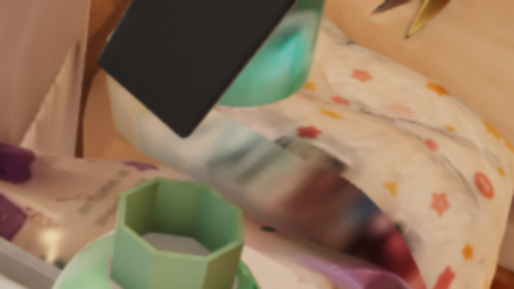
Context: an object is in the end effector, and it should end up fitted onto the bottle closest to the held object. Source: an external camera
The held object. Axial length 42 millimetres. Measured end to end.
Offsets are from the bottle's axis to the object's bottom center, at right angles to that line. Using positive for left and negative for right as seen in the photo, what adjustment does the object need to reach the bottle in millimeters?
+2.5 mm

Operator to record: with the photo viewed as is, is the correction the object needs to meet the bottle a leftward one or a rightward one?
Leftward

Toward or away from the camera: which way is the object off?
Away from the camera

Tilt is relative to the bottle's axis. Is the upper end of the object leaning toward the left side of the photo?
Yes

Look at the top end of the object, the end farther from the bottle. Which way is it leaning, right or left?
Left

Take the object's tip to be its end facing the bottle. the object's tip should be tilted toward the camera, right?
yes
